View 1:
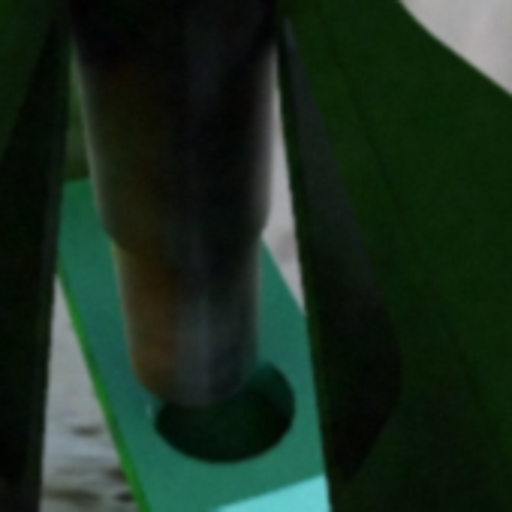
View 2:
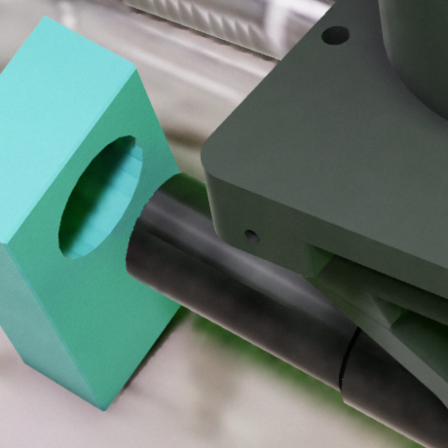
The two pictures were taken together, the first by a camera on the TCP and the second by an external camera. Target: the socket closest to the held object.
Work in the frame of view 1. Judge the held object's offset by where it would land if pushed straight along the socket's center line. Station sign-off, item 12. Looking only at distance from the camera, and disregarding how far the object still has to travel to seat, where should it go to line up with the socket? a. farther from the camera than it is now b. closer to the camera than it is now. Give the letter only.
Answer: b

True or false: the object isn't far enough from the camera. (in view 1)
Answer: False

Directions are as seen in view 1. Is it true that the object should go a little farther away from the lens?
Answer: No

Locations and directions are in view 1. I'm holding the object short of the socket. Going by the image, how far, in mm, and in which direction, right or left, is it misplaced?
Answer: 4.7 mm, left

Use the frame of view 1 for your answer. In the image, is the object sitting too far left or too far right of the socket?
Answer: Left
